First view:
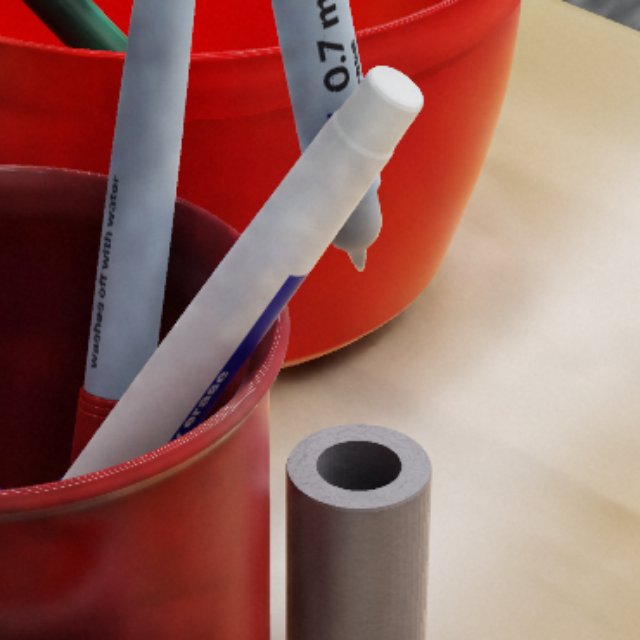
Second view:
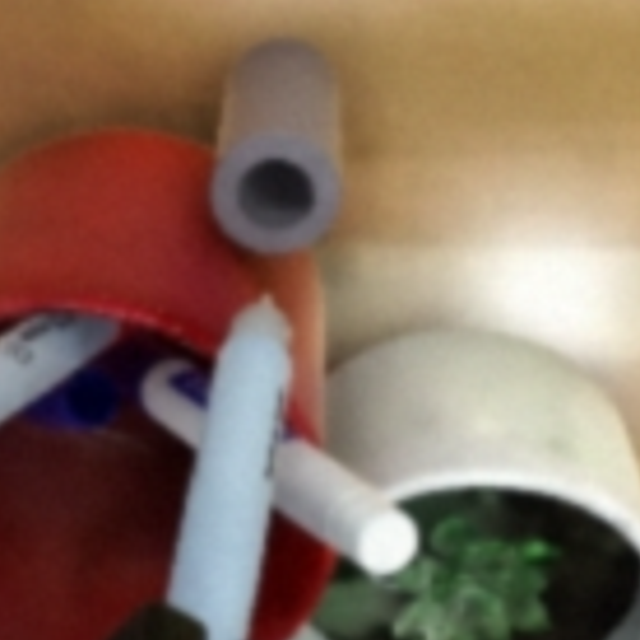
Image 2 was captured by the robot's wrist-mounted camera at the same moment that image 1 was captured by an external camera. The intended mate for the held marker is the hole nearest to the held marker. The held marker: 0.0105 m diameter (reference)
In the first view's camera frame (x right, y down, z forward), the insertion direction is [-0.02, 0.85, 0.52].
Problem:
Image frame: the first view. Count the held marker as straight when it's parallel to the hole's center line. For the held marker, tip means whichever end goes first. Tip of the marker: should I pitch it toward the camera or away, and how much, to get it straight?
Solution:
Toward, 4°

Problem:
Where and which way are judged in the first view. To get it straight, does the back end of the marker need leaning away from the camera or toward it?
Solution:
Away from the camera

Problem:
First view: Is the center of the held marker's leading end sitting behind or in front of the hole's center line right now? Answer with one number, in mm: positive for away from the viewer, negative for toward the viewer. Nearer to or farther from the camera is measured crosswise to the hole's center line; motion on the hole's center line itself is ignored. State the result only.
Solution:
0

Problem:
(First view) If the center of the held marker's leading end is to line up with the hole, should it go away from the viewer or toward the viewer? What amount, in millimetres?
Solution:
0 mm

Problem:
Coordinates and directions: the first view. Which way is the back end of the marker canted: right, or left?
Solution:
It's canted left.

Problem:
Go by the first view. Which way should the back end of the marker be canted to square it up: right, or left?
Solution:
It should be canted right.

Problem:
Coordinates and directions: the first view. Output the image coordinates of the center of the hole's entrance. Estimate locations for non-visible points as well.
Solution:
(359, 465)

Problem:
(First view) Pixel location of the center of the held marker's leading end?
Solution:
(360, 269)

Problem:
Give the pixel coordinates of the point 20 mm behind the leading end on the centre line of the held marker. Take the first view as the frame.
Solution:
(339, 156)

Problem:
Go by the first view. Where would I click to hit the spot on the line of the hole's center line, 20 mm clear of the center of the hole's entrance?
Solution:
(360, 356)

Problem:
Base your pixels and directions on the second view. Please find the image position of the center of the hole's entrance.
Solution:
(275, 195)

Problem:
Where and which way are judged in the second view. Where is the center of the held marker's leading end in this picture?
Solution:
(267, 297)

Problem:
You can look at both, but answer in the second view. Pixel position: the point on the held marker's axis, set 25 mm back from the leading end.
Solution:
(245, 412)

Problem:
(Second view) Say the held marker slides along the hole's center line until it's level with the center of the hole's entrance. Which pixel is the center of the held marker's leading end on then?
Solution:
(274, 195)

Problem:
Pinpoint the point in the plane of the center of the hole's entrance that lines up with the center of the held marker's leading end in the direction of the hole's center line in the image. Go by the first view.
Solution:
(357, 464)
